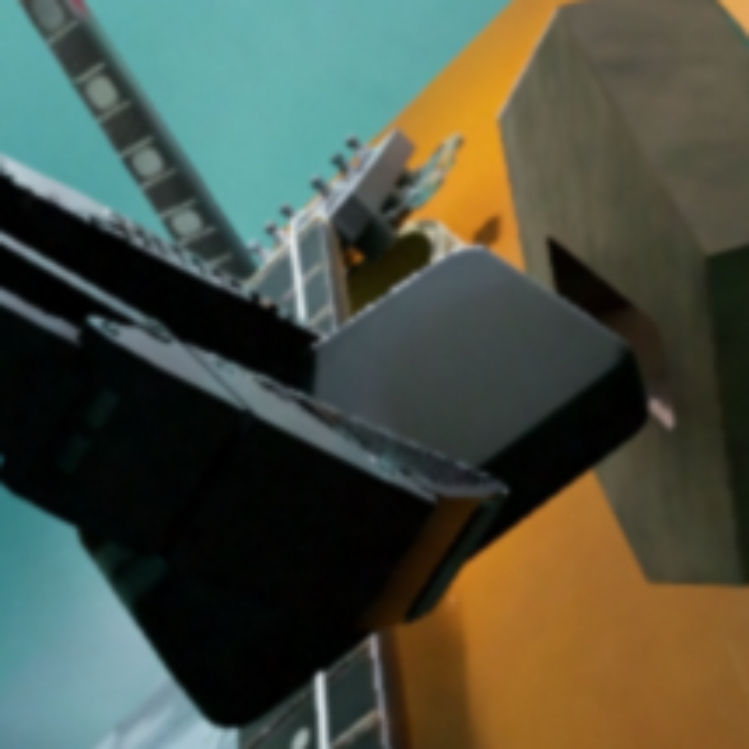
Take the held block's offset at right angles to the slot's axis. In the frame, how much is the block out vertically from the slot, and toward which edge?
4 mm, toward the top edge
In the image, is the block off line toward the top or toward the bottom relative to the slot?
Toward the top
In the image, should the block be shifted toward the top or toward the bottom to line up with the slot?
Toward the bottom
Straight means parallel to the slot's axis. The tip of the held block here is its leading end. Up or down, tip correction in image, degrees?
Down 18.1°
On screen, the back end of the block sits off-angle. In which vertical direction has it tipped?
Down
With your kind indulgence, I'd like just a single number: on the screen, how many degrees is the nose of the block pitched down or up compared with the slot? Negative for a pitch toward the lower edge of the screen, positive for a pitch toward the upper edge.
+18.1°
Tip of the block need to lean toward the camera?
Yes
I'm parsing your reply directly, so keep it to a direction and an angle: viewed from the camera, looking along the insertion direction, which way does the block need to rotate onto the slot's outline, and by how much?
counterclockwise 13.0°
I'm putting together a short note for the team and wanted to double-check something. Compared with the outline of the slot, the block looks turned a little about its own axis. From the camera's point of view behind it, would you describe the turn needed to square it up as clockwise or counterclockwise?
Counterclockwise
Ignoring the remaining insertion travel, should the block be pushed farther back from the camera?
Yes.
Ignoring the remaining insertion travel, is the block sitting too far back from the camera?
No.
